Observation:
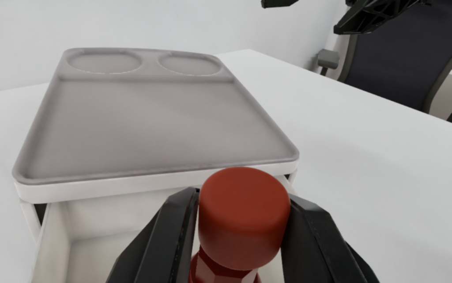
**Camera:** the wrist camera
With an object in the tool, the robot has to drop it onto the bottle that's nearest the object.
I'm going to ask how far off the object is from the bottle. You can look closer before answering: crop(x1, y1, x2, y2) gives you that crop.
crop(140, 123, 300, 283)
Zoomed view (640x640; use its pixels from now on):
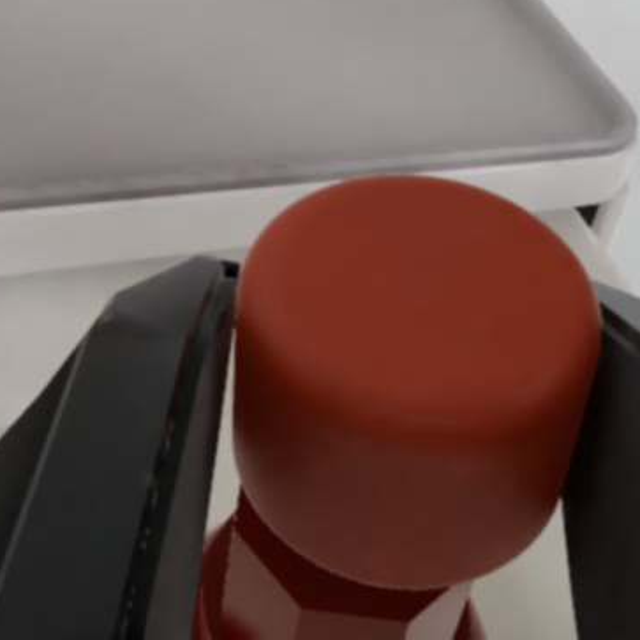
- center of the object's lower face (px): (397, 437)
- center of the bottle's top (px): (360, 498)
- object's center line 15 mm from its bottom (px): (415, 320)
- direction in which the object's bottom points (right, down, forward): [-0.07, 0.84, 0.54]
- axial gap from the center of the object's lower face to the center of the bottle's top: 9.8 mm
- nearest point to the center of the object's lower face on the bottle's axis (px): (377, 433)
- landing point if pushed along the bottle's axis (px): (380, 502)

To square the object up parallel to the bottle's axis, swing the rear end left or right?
right

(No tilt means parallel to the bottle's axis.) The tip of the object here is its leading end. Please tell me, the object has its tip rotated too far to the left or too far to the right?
Too far to the right.
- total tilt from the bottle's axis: 4 degrees
